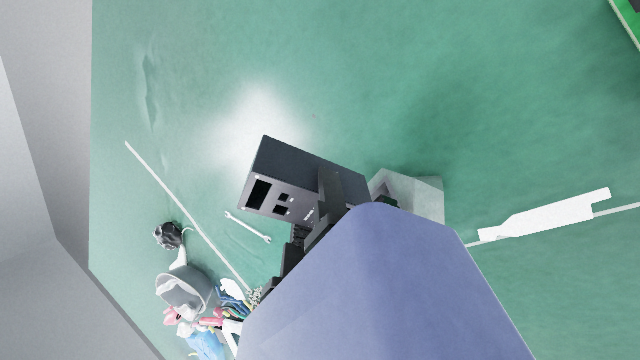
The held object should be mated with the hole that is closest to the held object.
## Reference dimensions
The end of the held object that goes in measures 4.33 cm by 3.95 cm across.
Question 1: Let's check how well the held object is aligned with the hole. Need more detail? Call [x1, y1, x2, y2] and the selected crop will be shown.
[220, 80, 440, 300]
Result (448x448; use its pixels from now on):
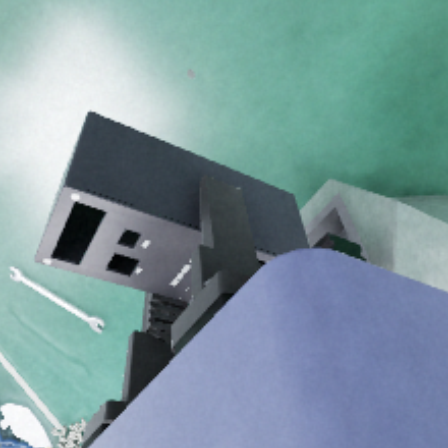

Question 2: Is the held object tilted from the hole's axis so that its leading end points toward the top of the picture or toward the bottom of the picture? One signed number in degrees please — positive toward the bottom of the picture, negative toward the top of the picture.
0

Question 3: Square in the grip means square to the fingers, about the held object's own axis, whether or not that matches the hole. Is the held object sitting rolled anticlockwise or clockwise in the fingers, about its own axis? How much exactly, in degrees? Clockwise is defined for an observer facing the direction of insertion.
clockwise, 1°

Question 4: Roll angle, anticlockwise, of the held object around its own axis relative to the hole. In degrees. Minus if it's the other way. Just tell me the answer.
-1

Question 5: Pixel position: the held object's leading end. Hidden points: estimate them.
[278, 257]

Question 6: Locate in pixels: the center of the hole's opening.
[319, 269]

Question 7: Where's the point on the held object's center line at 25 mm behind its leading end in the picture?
[230, 241]

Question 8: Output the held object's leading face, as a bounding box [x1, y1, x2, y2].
[249, 195, 319, 323]

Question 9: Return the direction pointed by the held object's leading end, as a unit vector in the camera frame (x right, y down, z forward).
[0.88, 0.32, 0.35]

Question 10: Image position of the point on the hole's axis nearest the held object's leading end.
[276, 254]

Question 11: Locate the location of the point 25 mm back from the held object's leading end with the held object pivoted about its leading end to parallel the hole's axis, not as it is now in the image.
[230, 240]

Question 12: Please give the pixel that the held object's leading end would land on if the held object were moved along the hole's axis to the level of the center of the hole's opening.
[322, 272]
